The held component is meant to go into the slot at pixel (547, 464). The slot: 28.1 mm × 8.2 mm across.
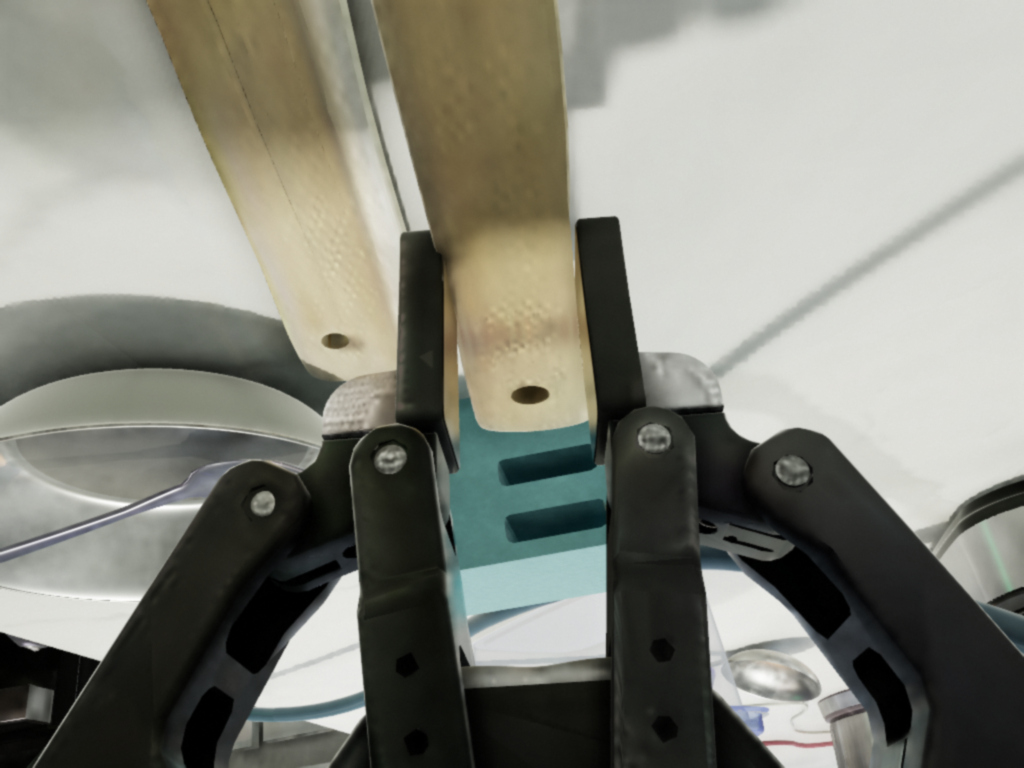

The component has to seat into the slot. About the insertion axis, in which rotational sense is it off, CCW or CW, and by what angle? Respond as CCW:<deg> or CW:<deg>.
CW:4
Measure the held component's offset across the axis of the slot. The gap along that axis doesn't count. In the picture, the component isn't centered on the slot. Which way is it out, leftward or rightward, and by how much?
Rightward, 1.6 mm
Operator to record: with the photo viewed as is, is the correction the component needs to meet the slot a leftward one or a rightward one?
Leftward
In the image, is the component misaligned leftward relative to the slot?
No
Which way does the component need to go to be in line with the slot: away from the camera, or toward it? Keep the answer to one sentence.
It needs to go away from the camera.
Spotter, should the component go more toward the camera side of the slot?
No
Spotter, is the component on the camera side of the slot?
Yes
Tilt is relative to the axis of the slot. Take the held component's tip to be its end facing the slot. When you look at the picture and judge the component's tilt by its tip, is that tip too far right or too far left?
The tip is too far left.
